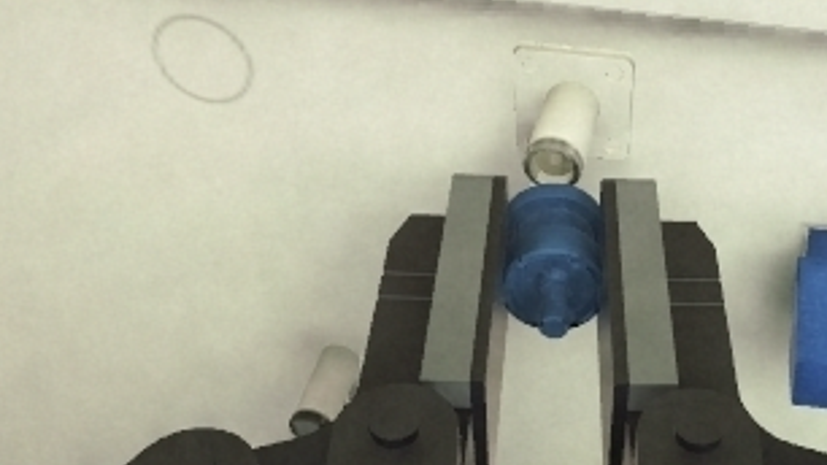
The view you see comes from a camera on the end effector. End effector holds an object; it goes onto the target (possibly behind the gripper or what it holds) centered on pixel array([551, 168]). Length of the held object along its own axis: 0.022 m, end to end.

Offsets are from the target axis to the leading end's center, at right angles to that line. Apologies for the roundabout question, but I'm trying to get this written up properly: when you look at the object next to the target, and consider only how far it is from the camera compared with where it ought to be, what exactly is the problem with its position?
It's too far from the camera

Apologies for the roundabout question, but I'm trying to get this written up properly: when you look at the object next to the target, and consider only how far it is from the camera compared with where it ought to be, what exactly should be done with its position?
Move it closer to the camera

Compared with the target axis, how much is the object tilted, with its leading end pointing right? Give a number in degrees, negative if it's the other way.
-9

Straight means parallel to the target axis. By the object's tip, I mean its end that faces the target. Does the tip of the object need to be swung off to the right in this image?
Yes.

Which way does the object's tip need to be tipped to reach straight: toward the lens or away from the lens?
Toward the lens, by 6°.
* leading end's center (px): (553, 222)
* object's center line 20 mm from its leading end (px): (552, 319)
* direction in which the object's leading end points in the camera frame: [-0.04, -0.63, 0.78]

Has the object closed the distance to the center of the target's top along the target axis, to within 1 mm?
no
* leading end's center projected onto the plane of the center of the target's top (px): (563, 189)
